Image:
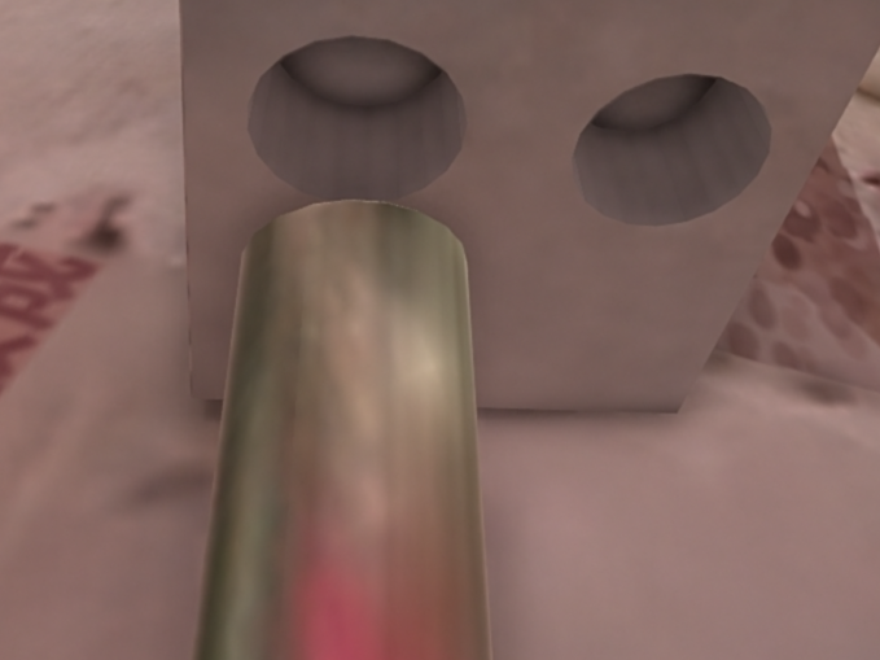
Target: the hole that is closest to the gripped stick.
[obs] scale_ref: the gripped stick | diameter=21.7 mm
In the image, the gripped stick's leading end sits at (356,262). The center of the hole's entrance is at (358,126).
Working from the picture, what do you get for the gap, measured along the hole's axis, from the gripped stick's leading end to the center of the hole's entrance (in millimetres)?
15.7
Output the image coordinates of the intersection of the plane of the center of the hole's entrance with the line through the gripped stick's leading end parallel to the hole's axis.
(360,157)
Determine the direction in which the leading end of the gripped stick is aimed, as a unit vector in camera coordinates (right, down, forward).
[-0.09, -0.75, 0.66]
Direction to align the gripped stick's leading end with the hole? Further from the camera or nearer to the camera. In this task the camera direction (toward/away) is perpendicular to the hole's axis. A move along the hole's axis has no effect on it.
Nearer
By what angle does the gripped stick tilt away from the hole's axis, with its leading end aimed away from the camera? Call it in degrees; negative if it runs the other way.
-8.9
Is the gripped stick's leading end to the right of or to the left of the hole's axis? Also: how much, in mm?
0.3 mm right
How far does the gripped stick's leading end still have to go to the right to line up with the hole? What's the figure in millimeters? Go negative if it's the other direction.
-0.3
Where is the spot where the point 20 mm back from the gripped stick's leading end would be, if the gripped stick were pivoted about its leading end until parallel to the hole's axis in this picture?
(348,445)
